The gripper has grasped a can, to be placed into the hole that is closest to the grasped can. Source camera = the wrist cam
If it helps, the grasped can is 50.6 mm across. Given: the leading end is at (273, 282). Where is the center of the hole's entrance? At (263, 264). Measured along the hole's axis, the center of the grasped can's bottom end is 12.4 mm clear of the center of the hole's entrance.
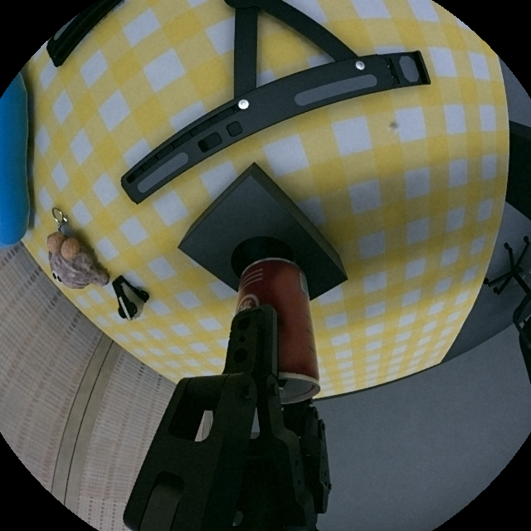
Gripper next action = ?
Shift the can 8 mm left and 8 mm towards the camera. Then guide it straight in.
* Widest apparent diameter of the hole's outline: 65 px
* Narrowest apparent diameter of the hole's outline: 51 px
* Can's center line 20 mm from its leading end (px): (273, 302)
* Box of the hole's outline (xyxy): [230, 236, 295, 287]
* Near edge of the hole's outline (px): (263, 236)
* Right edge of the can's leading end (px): (305, 283)
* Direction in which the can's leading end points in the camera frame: [0.03, -0.64, 0.77]
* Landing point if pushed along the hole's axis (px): (273, 271)
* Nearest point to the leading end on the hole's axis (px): (262, 274)
